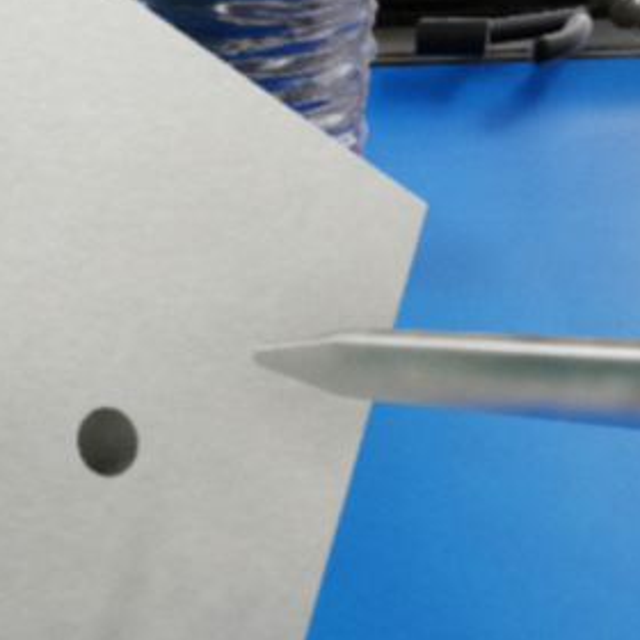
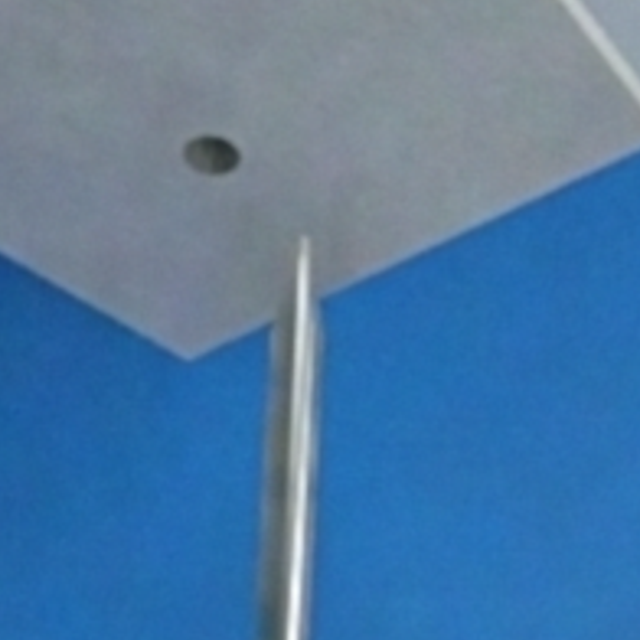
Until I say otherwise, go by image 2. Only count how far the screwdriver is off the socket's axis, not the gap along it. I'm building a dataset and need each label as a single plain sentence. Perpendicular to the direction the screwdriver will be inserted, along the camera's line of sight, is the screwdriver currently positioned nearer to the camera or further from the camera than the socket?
It is positioned nearer to the camera.
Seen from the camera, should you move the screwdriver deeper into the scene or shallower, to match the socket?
Deeper
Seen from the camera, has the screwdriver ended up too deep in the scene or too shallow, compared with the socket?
Too shallow
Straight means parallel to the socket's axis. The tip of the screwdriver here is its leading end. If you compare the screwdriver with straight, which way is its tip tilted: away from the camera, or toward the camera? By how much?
Toward the camera, 12 degrees
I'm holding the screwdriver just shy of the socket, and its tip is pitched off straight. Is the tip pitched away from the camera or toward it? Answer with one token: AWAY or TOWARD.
TOWARD
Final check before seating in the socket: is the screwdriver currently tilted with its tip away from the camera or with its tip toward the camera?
It is tilted with its tip 12° toward the camera.
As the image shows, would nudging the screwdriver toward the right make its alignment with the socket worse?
Yes
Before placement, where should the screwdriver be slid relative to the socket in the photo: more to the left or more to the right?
It should be slid more to the left.
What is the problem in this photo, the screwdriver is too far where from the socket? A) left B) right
B
